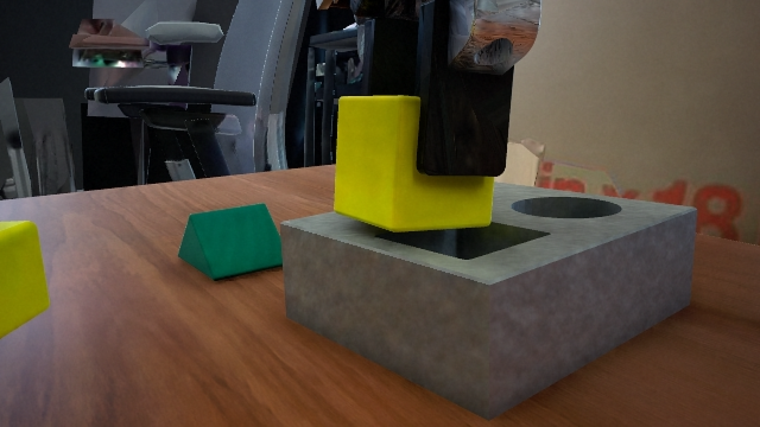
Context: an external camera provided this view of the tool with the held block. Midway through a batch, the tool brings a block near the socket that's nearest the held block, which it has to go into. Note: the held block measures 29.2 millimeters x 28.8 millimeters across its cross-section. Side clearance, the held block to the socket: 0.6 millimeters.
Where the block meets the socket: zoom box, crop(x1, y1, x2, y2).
crop(200, 37, 590, 427)
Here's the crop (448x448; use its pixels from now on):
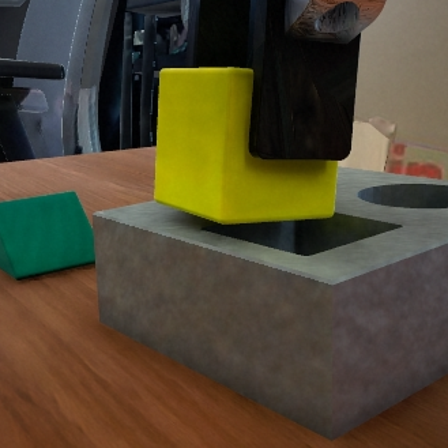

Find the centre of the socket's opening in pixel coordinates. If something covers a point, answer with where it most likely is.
x=300, y=227

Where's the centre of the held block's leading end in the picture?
x=241, y=210

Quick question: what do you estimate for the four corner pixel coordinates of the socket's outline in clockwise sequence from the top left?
x=198, y=228, x=296, y=205, x=405, y=225, x=305, y=257

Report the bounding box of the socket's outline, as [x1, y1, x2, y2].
[198, 205, 405, 257]

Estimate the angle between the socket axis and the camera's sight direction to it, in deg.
75.6°

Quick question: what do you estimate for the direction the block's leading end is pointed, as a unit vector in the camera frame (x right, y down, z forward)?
[-0.05, 0.99, 0.15]

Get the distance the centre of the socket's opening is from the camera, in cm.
14.4 cm

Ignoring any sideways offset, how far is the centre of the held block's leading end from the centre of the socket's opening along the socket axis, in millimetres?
2 mm

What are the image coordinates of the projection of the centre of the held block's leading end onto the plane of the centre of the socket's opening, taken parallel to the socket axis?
x=241, y=218

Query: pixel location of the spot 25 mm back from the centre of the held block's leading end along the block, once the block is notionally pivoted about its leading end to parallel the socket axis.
x=238, y=95

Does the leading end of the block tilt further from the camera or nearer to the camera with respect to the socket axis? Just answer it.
Nearer

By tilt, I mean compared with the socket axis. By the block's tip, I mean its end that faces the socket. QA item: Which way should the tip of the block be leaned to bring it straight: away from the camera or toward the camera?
The tip should be leaned 4.0° away from the camera.

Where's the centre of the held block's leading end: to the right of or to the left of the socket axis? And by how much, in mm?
Left, 12 mm

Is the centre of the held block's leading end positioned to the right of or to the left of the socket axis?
Left

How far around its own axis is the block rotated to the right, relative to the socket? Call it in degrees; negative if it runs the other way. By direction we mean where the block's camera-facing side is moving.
-8.6

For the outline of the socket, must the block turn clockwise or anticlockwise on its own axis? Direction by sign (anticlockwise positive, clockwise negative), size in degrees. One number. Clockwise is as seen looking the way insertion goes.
8.6

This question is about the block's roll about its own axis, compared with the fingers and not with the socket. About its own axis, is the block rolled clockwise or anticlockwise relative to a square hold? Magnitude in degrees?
Anticlockwise, 8.4°

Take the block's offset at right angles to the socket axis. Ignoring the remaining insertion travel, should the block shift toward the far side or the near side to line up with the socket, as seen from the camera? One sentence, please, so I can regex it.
It should shift toward the near side.

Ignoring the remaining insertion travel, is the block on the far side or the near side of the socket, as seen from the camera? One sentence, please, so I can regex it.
It is on the far side.

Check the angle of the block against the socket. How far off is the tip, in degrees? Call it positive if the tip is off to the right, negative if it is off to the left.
-4.6°

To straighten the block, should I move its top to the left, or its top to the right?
Top to the left
